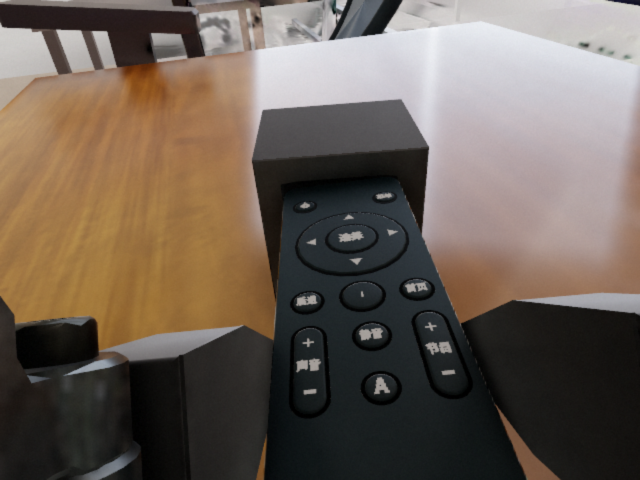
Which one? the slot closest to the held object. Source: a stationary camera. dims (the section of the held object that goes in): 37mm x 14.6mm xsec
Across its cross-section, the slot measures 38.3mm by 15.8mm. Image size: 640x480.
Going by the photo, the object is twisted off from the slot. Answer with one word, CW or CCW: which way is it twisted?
CCW
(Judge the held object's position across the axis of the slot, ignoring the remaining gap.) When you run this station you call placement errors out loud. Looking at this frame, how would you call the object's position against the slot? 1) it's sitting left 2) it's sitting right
2
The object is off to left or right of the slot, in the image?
Right
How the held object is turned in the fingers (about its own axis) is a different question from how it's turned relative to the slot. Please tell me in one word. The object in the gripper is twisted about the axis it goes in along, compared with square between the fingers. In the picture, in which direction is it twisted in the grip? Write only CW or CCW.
CCW
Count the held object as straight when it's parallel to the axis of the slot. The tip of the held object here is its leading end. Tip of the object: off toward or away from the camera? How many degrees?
Away, 2°
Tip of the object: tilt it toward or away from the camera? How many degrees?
Toward, 2°
